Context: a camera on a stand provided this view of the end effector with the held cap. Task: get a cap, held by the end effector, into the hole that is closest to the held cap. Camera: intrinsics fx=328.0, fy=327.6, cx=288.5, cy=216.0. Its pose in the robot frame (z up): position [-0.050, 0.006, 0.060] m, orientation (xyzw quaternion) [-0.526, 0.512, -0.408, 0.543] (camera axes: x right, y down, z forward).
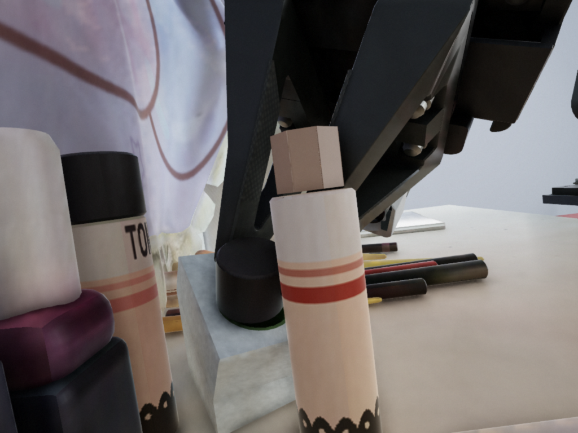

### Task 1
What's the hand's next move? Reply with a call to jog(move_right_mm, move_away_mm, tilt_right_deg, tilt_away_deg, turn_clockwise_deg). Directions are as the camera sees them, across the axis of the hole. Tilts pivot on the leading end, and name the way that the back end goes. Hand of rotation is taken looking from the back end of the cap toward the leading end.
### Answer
jog(1.6, 1.6, 5, 3, 0)
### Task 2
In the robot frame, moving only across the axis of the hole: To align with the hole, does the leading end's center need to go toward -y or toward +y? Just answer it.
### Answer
-y
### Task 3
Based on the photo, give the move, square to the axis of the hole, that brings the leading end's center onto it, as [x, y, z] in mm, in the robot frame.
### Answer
[1.8, -1.4, 0.0]
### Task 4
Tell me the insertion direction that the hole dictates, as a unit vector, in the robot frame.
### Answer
[0.29, 0.35, -0.89]
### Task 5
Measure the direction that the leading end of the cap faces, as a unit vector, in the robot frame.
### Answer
[0.35, 0.27, -0.90]
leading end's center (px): (250, 299)
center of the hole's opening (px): (255, 302)
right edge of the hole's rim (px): (289, 307)
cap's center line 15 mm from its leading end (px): (252, 257)
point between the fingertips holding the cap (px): (259, 283)
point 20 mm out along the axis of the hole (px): (266, 245)
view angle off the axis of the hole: 50°
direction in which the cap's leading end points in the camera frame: [-0.10, 0.88, 0.46]
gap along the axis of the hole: 1.8 mm
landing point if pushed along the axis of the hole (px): (249, 304)
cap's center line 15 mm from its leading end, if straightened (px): (258, 256)
